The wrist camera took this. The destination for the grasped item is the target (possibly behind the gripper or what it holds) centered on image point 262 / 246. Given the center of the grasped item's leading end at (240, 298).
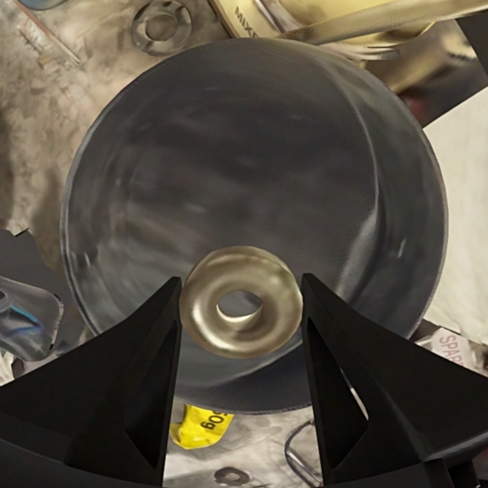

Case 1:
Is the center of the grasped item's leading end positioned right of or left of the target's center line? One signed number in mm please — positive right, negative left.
-11.1

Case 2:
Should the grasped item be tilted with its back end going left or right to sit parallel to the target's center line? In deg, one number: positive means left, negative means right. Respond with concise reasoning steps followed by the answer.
Leading end at (240, 298)
10 mm back along its center line: (240, 312)
If it were straight, that would be at (241, 308)
The difference has a component of 1.2 px left
At about 3.14 px/mm, that's 1.2 / 3.14 = 0.4 mm
Its back end leans asin(0.4 / 10) = 2° that way, so its leading end points right
Final answer: -2

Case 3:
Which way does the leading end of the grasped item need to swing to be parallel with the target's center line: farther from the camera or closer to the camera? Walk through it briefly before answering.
Leading end at (240, 298)
10 mm back along its center line: (240, 312)
If it were straight, that would be at (241, 308)
The difference has a component of 3.4 px farther from the camera
At about 2.76 px/mm, that's 3.4 / 2.76 = 1.2 mm
Its back end leans asin(1.2 / 10) = 7° that way, so its leading end points closer to the camera
Final answer: Farther

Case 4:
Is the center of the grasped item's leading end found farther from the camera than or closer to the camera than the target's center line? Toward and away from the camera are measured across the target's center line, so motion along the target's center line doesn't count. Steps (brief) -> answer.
Leading end at (240, 298), target at (262, 246)
Gap along the axis ≈ 6.2 mm
Pushed straight in, it lands at (240, 292)
Its miss has a component of 41.3 px farther from the camera
Scale that way ≈ 2.58 px/mm
Offset = 41.3 / 2.58 = 16.0 mm
Final answer: Farther
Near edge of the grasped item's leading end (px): (229, 246)
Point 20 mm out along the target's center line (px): (268, 259)
